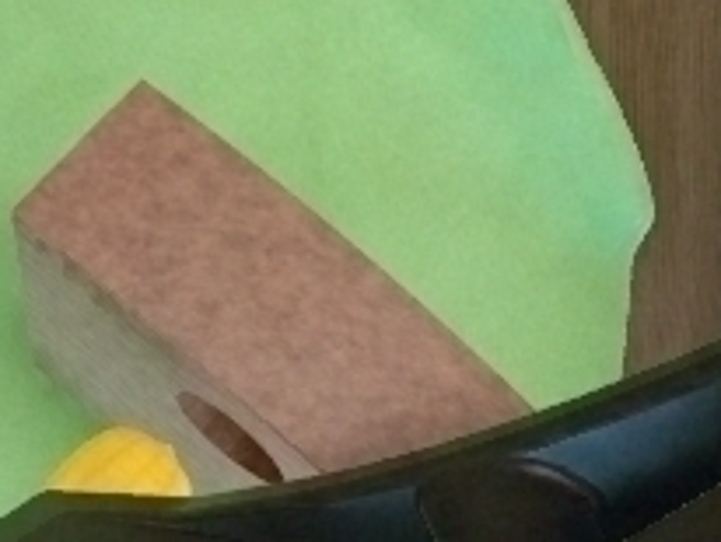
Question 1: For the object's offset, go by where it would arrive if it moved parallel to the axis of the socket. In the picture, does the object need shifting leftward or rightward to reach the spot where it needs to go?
It needs shifting rightward.

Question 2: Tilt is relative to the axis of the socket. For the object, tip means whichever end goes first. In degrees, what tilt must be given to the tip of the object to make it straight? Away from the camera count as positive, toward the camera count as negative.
+4.0°

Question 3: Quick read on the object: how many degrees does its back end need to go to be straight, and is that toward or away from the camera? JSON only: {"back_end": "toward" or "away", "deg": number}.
{"back_end": "toward", "deg": 4.0}

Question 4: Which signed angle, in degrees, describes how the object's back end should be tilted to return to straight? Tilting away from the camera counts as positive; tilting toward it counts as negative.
-4.0°

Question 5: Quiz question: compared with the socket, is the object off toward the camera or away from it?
Toward it

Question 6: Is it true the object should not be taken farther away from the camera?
No

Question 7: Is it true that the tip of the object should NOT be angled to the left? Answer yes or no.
no

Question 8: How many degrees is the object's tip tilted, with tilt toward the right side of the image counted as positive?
3.0°
